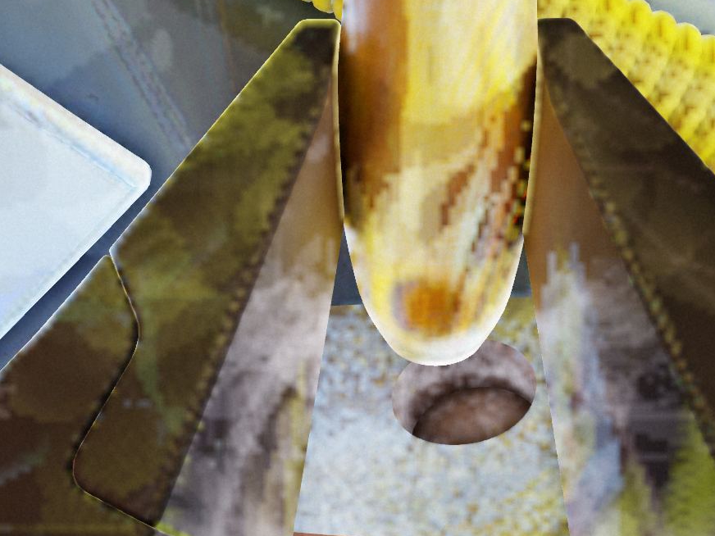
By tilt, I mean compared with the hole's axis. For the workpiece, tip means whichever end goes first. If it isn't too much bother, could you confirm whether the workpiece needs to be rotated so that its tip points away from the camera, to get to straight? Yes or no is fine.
No
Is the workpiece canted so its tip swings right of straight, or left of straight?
Left
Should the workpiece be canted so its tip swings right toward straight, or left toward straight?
Right
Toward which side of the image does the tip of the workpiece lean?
Left
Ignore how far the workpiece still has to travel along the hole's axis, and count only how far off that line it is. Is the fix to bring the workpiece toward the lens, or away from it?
Away from the lens, 5 mm.
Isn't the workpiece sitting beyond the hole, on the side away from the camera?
No
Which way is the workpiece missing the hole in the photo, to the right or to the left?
It's missing it to the left.
